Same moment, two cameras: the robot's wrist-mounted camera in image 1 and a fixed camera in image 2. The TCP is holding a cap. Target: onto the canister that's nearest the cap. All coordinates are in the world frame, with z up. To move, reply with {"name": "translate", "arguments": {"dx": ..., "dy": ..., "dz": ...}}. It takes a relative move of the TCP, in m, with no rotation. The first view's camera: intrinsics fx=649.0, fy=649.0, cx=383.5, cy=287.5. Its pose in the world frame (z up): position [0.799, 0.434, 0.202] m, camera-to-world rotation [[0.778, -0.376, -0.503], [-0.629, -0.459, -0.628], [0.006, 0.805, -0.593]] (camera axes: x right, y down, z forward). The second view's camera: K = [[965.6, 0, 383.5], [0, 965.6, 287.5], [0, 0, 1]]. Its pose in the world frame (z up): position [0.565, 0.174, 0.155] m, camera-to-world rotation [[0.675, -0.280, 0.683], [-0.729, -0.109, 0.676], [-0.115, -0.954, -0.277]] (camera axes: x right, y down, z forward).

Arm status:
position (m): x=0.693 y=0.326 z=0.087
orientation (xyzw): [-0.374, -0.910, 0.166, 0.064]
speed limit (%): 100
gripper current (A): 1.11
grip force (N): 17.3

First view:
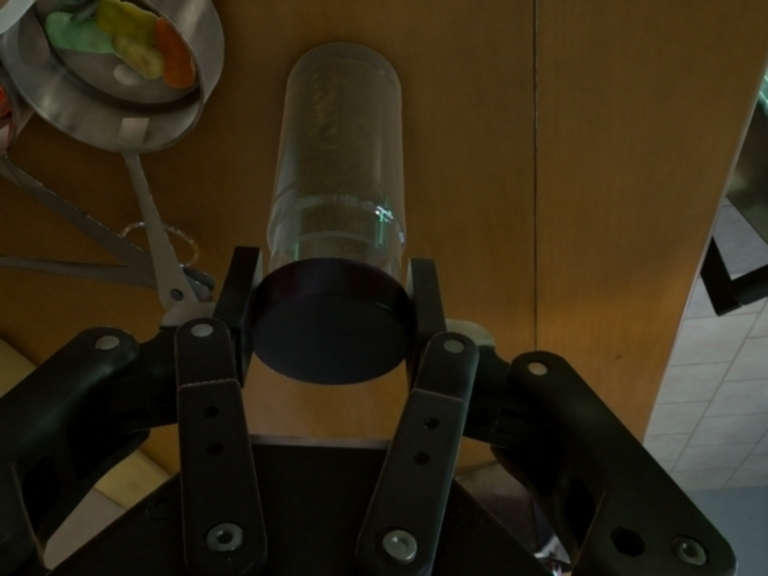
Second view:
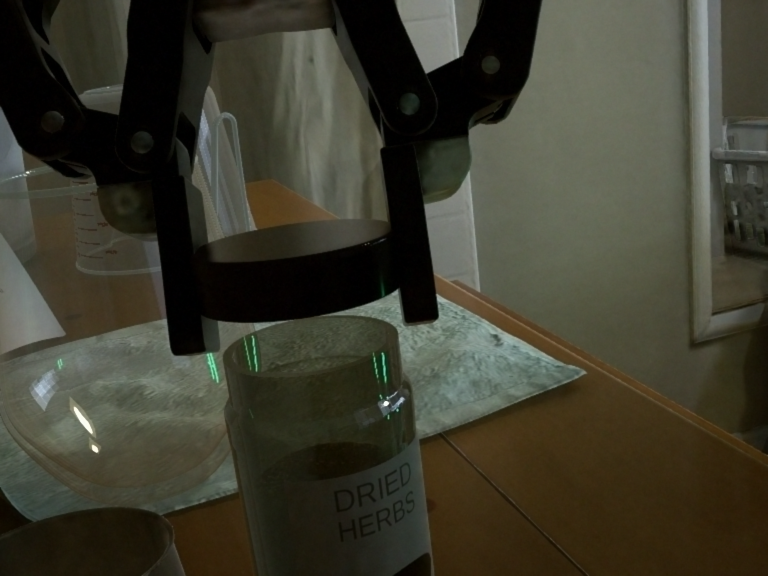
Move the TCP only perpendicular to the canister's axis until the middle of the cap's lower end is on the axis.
{"name": "translate", "arguments": {"dx": 0.001, "dy": 0.000, "dz": 0.000}}
